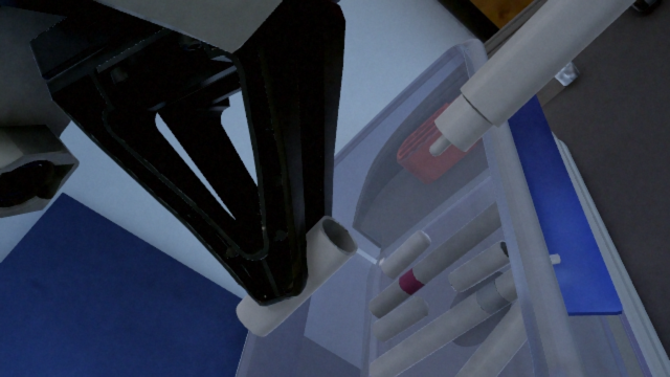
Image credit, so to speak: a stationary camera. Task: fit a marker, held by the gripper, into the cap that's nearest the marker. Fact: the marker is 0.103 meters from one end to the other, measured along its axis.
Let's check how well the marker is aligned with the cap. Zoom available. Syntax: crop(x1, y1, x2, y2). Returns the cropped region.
crop(290, 0, 630, 340)
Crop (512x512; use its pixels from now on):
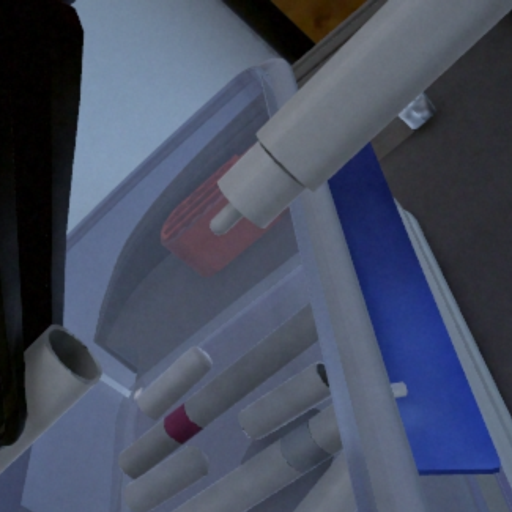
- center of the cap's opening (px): (73, 354)
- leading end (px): (212, 232)
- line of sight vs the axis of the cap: 65 degrees
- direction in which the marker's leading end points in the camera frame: [-0.64, 0.66, 0.39]
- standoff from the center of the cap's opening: 31.8 mm
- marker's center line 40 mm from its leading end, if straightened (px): (413, 37)
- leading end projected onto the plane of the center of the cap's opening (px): (82, 358)
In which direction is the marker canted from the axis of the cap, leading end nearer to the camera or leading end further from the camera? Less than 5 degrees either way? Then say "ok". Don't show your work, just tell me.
ok
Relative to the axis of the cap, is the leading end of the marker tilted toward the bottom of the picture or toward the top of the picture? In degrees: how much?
0 degrees
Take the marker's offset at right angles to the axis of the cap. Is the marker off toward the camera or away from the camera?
away from the camera
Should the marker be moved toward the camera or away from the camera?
toward the camera
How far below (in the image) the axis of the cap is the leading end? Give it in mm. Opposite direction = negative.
1.6
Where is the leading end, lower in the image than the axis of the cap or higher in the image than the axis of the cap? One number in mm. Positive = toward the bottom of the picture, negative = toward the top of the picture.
1.6
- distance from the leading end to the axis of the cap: 2.2 mm
